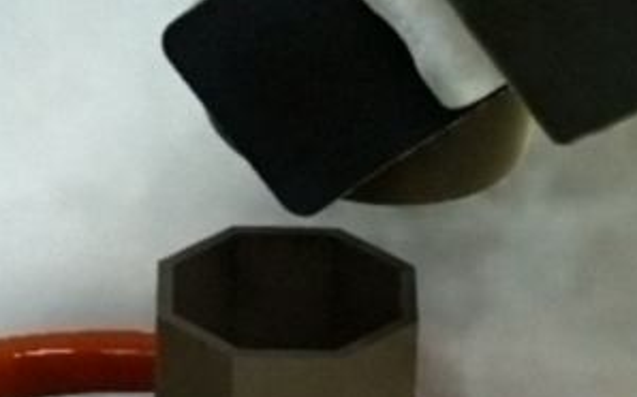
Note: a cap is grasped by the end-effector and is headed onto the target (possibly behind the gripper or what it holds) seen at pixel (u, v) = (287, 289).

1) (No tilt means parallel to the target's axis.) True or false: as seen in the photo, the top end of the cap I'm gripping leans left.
False
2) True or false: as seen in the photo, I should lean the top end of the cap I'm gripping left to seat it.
True
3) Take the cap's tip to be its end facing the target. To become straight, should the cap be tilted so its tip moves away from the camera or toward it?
It should be tilted so its tip moves toward the camera.
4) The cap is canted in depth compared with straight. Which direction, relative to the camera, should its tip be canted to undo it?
Toward the camera
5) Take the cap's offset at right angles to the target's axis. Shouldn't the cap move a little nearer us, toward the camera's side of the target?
Yes
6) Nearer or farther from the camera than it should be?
farther
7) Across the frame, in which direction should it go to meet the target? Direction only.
left
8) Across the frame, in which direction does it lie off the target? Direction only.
right
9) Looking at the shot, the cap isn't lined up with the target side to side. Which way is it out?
Right
